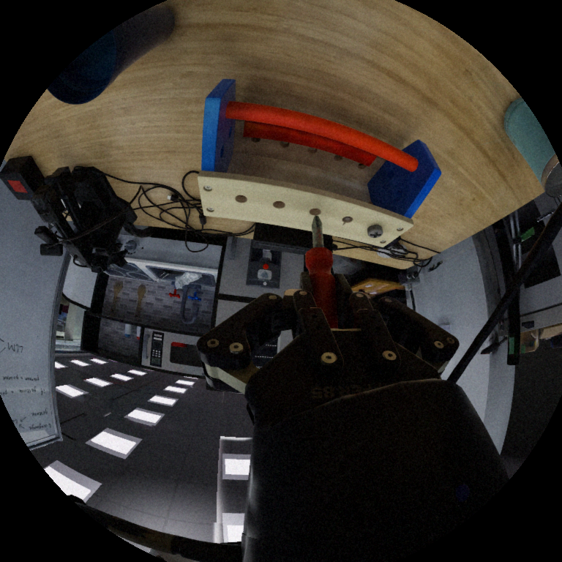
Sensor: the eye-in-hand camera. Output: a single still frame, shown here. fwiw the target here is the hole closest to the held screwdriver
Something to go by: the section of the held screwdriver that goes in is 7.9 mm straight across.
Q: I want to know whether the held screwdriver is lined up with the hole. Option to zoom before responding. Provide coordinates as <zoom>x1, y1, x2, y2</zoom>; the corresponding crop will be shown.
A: <zoom>260, 170, 360, 270</zoom>
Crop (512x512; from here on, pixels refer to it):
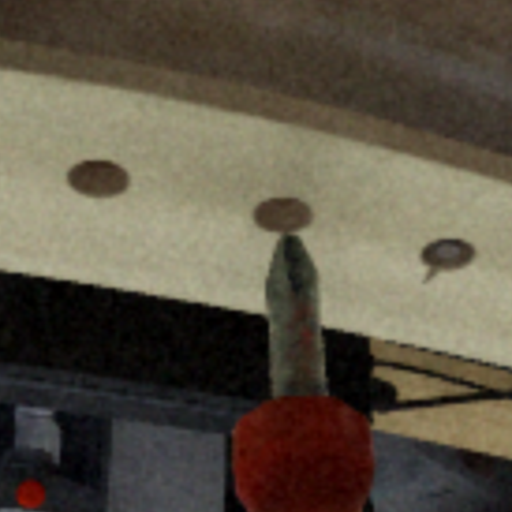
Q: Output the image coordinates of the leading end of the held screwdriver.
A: (288, 239)
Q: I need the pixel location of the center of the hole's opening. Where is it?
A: (282, 216)
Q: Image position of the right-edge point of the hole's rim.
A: (311, 215)
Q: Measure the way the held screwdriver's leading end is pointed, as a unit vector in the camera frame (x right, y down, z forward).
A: [0.06, -0.86, 0.50]
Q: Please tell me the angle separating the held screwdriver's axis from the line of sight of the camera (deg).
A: 42°
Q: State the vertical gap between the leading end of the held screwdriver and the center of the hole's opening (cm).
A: 0.90 cm
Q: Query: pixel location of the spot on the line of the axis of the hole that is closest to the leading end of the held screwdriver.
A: (283, 250)
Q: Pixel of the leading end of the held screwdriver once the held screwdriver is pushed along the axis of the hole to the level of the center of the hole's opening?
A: (287, 205)
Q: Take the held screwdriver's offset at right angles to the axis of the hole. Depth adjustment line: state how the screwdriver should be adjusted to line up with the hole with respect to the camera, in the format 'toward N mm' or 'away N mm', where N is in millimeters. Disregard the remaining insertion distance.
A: away 3.8 mm
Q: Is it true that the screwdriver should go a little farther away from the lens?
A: Yes
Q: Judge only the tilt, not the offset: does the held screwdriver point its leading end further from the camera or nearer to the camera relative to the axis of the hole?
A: further
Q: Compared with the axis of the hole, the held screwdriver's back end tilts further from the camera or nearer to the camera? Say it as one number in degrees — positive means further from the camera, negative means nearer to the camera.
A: -13
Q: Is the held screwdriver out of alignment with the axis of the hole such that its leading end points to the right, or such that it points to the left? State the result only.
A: left
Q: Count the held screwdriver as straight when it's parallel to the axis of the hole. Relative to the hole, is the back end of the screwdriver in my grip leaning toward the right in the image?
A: Yes
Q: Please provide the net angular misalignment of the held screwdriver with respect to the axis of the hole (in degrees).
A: 13°
